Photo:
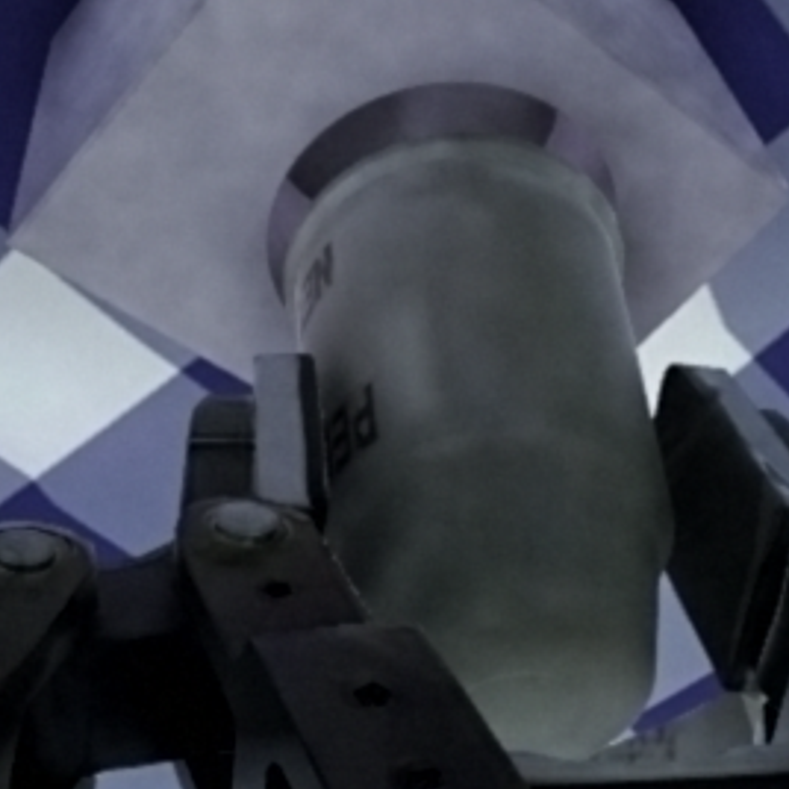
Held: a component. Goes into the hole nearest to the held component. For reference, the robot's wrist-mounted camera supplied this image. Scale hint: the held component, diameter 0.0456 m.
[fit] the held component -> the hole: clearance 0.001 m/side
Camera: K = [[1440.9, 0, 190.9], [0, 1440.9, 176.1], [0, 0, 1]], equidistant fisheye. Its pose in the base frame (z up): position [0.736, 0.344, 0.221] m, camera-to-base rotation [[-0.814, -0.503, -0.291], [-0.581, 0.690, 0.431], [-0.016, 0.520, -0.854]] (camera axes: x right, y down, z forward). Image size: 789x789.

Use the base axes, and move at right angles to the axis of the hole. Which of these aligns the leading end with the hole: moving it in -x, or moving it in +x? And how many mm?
4 mm +x
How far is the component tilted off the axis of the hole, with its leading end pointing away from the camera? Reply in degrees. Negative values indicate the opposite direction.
-2
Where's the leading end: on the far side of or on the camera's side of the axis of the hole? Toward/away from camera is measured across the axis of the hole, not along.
far side
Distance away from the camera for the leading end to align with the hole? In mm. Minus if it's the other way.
-4
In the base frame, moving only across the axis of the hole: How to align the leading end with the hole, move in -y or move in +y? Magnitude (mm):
3 mm -y
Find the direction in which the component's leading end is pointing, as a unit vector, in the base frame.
[0.00, -0.06, -1.00]
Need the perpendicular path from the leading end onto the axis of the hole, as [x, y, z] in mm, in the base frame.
[3.6, -2.5, 0.0]
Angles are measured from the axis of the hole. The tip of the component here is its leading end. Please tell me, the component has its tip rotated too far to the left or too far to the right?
Too far to the right.
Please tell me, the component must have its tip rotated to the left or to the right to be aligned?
To the left.
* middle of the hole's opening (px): (444, 240)
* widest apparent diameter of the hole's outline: 355 px
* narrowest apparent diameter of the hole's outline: 291 px
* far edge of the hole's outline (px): (475, 373)
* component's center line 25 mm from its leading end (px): (473, 402)
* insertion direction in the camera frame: [0.02, -0.52, 0.85]
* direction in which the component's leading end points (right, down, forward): [0.05, -0.56, 0.82]
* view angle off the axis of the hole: 35°
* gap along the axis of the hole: 2 mm
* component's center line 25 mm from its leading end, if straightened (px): (481, 394)
